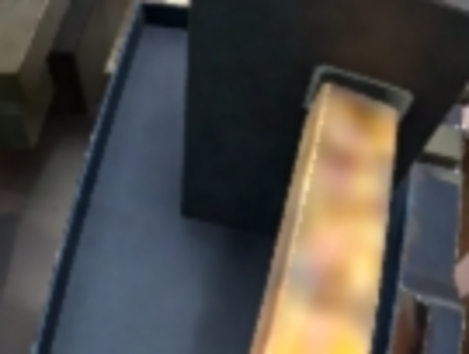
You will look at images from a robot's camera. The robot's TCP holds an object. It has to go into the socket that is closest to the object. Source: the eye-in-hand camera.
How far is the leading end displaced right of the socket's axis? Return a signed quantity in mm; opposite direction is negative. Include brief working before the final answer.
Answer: Leading end at (352,111), socket at (356,100)
Gap along the axis ≈ 3.4 mm
Pushed straight in, it lands at (354,99)
Its miss has a component of 2.9 px left
Scale that way ≈ 5.01 px/mm
Offset = 2.9 / 5.01 = 0.6 mm
So: -0.6
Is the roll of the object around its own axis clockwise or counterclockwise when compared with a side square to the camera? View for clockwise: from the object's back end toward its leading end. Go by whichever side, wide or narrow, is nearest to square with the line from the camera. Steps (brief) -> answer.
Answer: Across its leading end, its midline runs from (315,98) to (387,125)
Square to the camera, that would run from (313,104) to (390,120)
So it's rolled about 14° clockwise
So: Clockwise
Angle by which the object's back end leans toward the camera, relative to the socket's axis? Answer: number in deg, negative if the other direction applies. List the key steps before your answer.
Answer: Leading end at (352,111)
50 mm back along its center line: (313,315)
If it were straight, that would be at (308,332)
The difference has a component of 14.0 px toward the camera
At about 1.94 px/mm, that's 14.0 / 1.94 = 7.2 mm
Its back end leans asin(7.2 / 50) = 8° that way, so its leading end points away from the camera
So: 8
